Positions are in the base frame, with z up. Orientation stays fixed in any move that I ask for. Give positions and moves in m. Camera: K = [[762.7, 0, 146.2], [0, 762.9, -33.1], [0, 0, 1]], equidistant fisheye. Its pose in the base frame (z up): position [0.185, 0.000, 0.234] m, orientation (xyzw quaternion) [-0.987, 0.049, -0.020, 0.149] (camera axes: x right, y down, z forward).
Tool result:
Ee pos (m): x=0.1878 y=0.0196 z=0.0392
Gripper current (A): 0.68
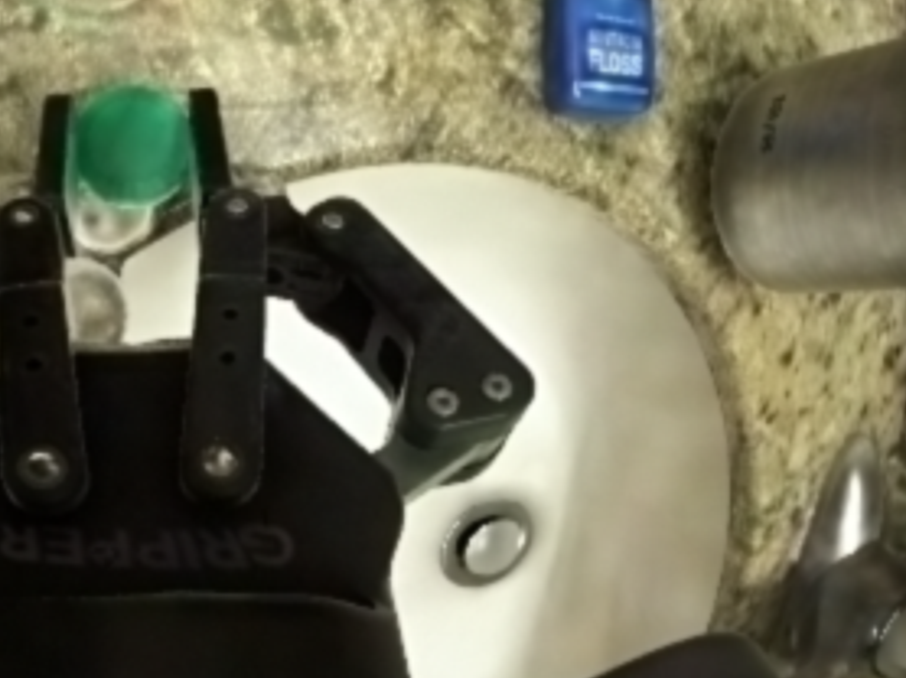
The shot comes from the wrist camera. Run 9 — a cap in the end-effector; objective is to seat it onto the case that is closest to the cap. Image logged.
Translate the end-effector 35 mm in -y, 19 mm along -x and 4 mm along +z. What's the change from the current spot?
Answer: x=-0.0190 y=-0.0350 z=0.0040
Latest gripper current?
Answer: 0.68 A
